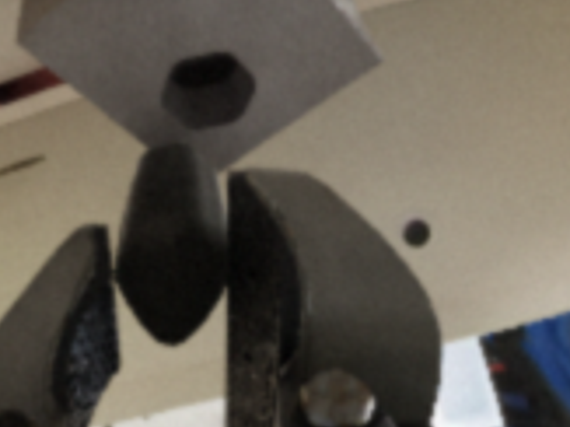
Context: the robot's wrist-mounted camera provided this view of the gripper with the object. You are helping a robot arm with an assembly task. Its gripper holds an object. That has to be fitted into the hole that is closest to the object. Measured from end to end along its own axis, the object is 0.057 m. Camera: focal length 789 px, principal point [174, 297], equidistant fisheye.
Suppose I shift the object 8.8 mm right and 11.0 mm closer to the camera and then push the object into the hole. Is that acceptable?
No. Swing the object's tail end 4 deg right and 12 deg farther from the camera, pivoting on its leading end. Then make that move, and slide it straight in.
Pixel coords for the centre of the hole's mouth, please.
[208, 92]
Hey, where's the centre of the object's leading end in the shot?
[174, 152]
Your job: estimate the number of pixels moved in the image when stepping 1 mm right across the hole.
5.0
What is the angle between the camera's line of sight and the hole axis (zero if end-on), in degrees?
35 deg
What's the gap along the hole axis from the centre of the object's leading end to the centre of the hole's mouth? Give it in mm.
3.5 mm
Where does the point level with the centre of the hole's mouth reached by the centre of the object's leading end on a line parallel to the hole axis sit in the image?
[173, 142]
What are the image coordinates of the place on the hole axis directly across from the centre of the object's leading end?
[210, 102]
